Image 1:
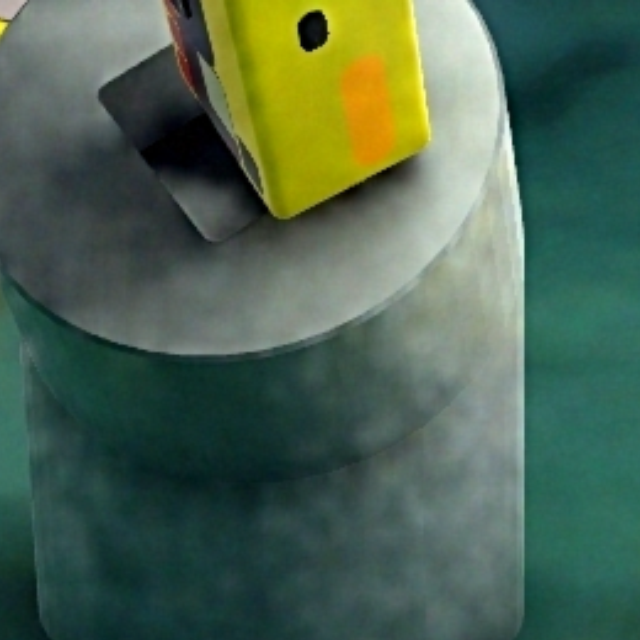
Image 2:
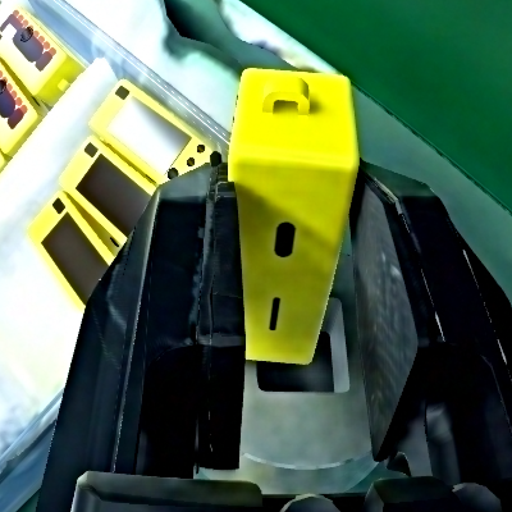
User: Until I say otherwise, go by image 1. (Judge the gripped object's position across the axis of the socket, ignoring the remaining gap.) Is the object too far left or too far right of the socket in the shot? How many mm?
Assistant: Right, 8.7 mm

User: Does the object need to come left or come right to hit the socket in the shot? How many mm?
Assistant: Left, 8.7 mm

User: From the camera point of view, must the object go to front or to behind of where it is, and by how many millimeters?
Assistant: To behind, 2.6 mm

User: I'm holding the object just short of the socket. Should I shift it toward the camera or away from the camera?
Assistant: I should shift it away from the camera.

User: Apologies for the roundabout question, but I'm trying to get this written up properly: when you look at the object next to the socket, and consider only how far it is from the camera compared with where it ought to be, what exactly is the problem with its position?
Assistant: It's too close to the camera

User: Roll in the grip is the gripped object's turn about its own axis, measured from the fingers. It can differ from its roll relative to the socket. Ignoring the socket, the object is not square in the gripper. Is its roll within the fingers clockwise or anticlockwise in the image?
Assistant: Clockwise

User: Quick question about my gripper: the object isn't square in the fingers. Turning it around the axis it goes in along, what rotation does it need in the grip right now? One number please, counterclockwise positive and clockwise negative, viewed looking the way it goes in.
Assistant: 5°

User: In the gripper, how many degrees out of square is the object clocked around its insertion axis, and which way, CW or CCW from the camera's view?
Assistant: 5° CW

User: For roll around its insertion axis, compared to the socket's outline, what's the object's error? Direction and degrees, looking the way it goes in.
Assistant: Clockwise 5°

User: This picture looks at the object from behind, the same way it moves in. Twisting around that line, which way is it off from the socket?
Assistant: Clockwise.

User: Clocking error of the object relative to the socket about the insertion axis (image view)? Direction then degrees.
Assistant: CW 5 deg
